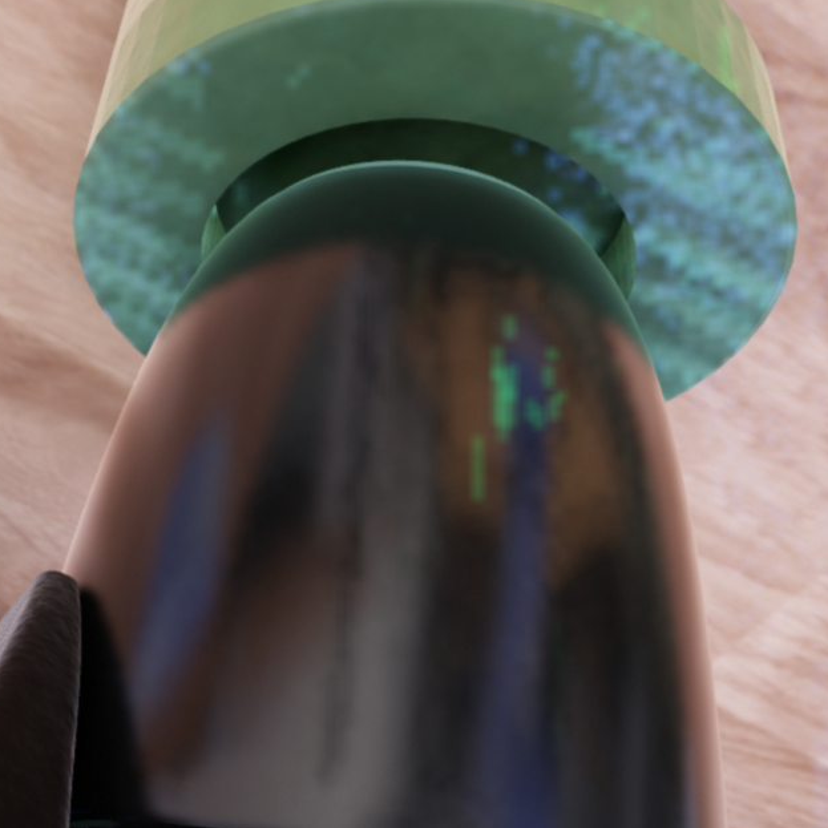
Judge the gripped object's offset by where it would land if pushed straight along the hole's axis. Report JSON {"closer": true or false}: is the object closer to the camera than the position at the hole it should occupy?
{"closer": true}
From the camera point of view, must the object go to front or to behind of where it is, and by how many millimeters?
To behind, 5.8 mm
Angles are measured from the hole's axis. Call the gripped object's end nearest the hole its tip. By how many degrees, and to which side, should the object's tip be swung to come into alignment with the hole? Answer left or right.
3 degrees, left
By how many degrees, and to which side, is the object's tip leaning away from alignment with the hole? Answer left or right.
3 degrees, right
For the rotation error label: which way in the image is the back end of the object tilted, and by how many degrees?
Left, 3°
